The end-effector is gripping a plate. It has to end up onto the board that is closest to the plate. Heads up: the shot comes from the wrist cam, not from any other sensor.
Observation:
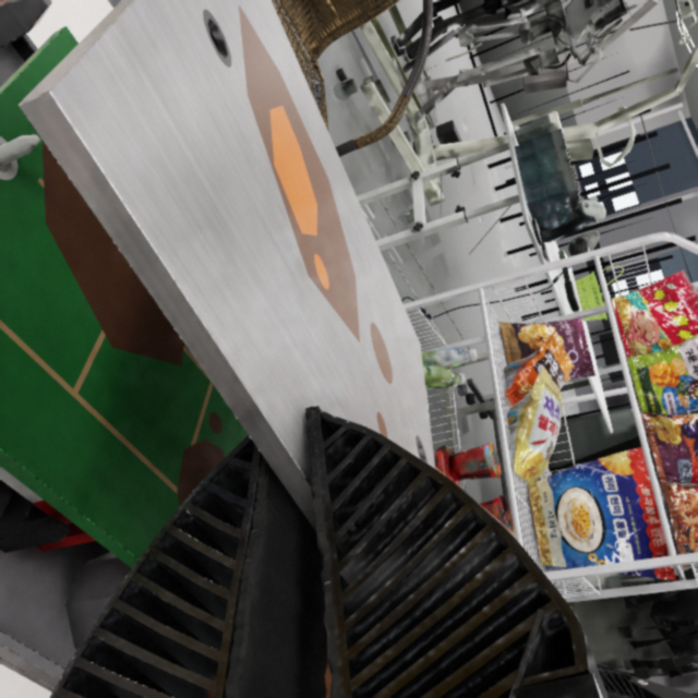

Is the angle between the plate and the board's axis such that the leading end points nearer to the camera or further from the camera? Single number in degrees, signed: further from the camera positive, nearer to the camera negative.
-8
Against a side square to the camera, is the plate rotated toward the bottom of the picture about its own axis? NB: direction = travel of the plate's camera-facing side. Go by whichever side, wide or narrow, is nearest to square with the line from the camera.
Yes
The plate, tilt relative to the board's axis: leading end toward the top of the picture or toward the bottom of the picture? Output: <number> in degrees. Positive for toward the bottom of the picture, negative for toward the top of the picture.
1
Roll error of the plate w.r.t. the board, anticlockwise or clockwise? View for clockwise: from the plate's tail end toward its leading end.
Clockwise
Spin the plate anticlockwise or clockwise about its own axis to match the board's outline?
Anticlockwise
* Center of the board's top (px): (167, 348)
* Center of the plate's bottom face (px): (325, 294)
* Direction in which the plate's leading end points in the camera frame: [-0.93, 0.29, 0.24]
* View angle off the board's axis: 55°
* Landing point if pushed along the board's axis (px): (166, 345)
